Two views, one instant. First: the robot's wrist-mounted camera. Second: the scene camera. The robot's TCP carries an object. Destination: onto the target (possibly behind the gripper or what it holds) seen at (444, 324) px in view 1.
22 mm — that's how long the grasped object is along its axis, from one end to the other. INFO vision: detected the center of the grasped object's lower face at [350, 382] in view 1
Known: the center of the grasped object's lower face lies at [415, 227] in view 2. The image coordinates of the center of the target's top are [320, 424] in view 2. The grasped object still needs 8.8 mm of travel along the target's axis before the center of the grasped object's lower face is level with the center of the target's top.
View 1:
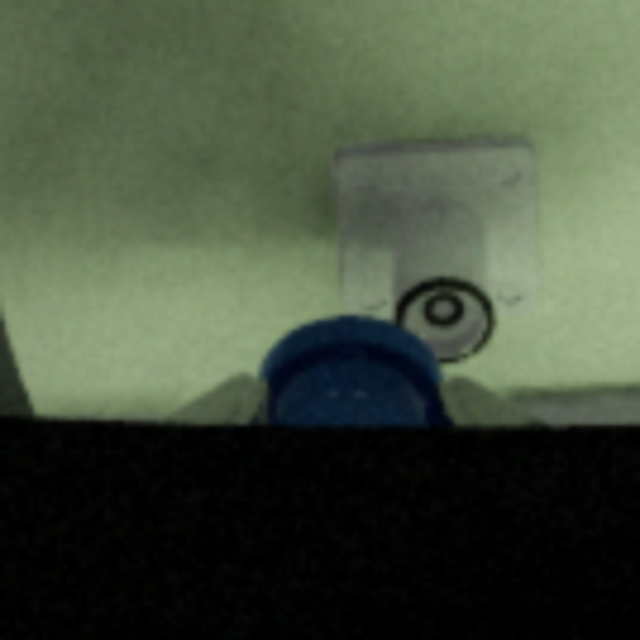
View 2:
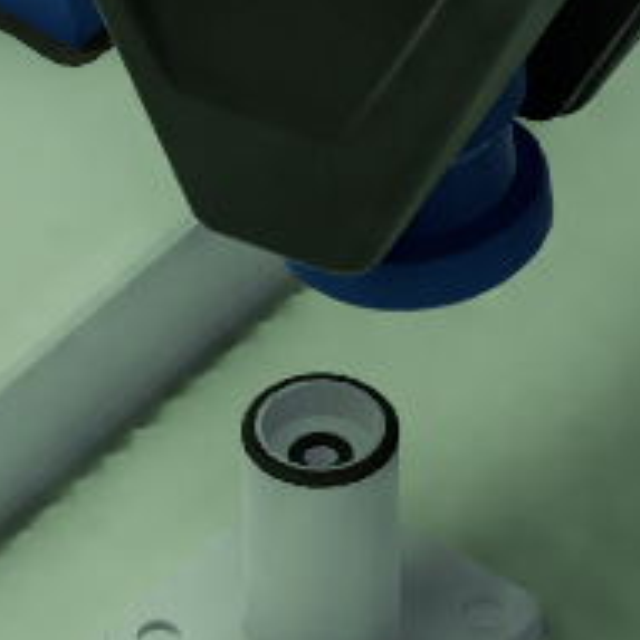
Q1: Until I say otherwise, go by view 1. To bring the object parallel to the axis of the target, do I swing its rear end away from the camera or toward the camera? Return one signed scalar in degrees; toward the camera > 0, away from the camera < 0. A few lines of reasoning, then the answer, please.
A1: If it were straight, the object would be seen about 33° from end-on
It's seen about 40° from end-on
Its rear end leans 40 - 33 = 7° away from the camera, so its leading end points toward the camera
Final answer: 7
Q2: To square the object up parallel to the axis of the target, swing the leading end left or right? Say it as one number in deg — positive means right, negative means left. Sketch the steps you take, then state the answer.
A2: Leading end at [350, 382]
10 mm back along its center line: [349, 466]
If it were straight, that would be at [349, 453]
The difference has a component of 0.6 px left
At about 13.41 px/mm, that's 0.6 / 13.41 = 0.0 mm
Its rear end leans asin(0.0 / 10) = 0° that way
Final answer: 0
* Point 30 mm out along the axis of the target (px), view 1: [457, 540]
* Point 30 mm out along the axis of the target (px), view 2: [316, 6]
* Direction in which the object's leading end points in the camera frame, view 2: [0.11, 0.76, 0.64]
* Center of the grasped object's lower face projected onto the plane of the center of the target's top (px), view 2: [415, 347]
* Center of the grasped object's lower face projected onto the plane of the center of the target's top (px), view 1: [351, 325]
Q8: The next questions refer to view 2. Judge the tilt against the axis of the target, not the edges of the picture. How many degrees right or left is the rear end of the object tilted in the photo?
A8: 5° left.
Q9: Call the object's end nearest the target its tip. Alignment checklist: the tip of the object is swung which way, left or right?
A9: right
